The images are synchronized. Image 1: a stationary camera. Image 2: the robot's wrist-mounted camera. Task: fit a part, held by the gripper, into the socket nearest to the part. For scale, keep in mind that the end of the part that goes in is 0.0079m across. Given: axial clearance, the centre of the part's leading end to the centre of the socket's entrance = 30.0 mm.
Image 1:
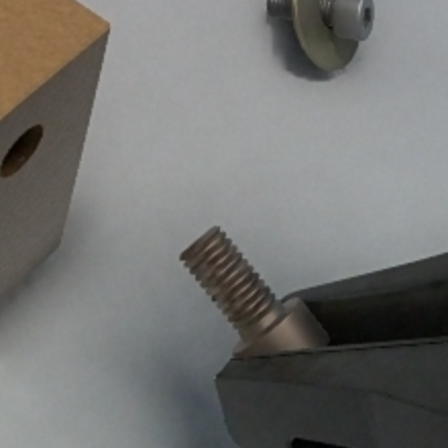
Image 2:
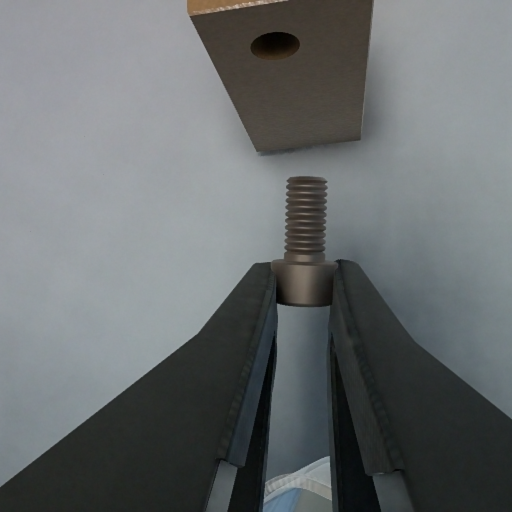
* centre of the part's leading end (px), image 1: (197, 240)
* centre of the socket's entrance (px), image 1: (21, 151)
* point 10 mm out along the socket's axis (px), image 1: (70, 189)
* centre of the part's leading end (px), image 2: (307, 177)
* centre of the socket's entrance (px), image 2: (275, 46)
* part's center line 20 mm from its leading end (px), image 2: (303, 281)
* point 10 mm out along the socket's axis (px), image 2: (277, 91)
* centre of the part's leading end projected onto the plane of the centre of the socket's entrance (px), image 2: (297, 33)
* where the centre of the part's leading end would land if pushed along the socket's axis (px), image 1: (44, 120)

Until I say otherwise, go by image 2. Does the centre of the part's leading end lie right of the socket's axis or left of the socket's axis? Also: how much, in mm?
right, 4.6 mm

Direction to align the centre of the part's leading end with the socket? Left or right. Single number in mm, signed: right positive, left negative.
-4.6

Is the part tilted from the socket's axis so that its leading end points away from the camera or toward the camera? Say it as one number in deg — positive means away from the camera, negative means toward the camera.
-12

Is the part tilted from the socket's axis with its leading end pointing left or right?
right

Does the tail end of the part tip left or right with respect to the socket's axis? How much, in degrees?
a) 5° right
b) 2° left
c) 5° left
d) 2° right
c

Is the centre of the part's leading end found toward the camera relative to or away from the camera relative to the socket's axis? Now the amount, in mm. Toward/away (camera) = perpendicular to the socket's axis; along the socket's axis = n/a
toward, 3.9 mm

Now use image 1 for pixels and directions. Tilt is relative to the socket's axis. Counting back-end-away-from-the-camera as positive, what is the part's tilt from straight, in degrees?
7 degrees

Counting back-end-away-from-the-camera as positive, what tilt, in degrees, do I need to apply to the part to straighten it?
-7 degrees

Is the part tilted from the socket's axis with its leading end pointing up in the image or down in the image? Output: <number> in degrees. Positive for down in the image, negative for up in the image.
-12

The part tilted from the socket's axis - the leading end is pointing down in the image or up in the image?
up
